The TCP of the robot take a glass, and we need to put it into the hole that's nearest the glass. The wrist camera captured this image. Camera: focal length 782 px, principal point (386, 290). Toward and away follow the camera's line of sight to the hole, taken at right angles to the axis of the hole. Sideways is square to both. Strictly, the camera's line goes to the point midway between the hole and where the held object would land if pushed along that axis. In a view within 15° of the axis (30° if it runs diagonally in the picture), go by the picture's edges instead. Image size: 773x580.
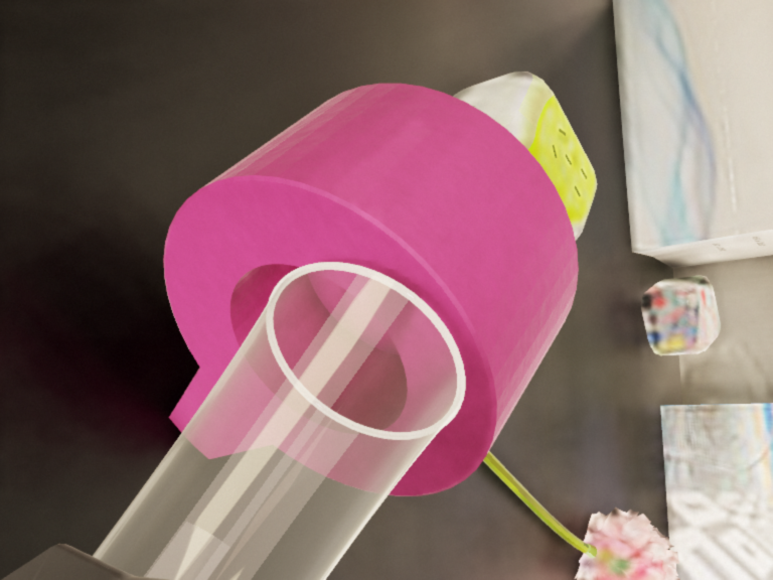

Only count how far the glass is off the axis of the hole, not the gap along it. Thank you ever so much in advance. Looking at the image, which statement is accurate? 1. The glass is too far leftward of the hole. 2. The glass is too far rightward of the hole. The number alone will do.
2

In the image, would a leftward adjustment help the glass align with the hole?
Yes

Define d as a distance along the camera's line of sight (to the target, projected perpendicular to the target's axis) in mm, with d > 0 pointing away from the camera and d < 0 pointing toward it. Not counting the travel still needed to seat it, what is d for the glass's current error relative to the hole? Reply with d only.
-22.1

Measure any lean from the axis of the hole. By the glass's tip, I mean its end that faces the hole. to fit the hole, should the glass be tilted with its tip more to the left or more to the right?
right

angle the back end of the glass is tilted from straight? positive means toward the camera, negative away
+3°

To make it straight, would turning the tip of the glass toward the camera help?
Yes
